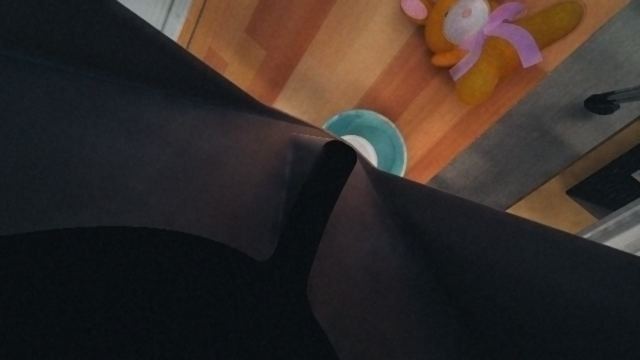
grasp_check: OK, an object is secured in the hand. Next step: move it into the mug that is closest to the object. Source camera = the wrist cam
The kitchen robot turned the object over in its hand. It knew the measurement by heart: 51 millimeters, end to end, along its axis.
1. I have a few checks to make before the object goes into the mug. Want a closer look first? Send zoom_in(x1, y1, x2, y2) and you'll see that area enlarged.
zoom_in(290, 60, 450, 220)
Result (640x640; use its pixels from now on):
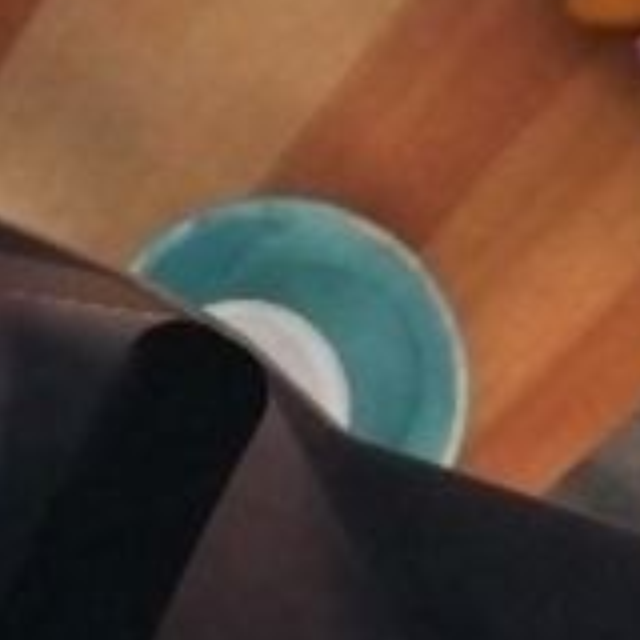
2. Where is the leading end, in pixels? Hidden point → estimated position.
[244, 406]
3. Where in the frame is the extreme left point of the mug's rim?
[94, 391]
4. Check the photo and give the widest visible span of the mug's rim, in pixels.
362 px
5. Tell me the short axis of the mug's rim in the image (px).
357 px
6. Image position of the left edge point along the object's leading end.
[148, 401]
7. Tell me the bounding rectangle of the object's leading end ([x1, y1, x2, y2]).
[148, 299, 351, 507]
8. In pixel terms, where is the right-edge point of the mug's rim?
[454, 404]
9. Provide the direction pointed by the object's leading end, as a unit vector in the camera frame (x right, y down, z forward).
[0.42, -0.23, 0.88]
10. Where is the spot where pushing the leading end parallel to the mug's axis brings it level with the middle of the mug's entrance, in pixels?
[261, 399]
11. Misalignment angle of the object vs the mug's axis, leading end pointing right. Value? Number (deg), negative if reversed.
+4
